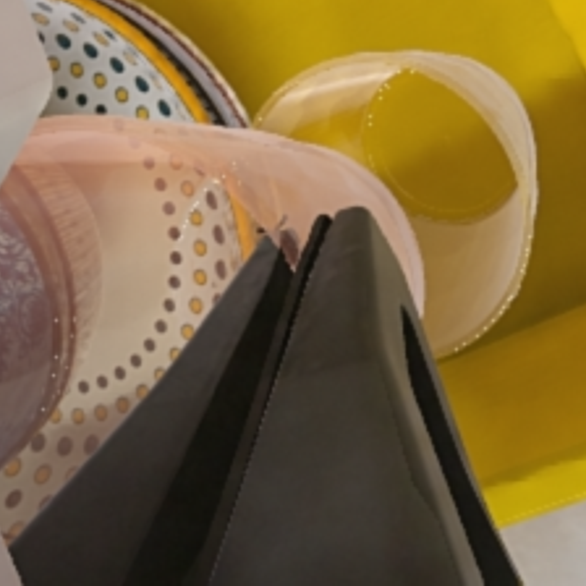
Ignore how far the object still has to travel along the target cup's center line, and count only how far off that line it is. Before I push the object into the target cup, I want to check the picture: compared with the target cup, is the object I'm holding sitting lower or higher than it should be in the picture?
lower
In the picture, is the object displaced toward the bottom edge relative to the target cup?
Yes
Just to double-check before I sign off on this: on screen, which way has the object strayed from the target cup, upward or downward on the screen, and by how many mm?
Downward, 5.2 mm
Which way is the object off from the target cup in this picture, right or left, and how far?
Left, 7.2 mm
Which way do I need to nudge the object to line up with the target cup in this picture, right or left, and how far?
Right, 7.2 mm
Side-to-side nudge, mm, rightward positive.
7.2 mm
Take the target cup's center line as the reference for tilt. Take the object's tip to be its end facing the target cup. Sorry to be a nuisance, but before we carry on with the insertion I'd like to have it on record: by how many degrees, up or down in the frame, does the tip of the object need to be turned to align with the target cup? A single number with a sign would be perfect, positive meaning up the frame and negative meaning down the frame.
+8°
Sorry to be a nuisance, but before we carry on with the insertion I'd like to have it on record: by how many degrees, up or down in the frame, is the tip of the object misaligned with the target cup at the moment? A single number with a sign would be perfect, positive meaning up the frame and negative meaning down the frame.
-8°
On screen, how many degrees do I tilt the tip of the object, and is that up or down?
8°, up
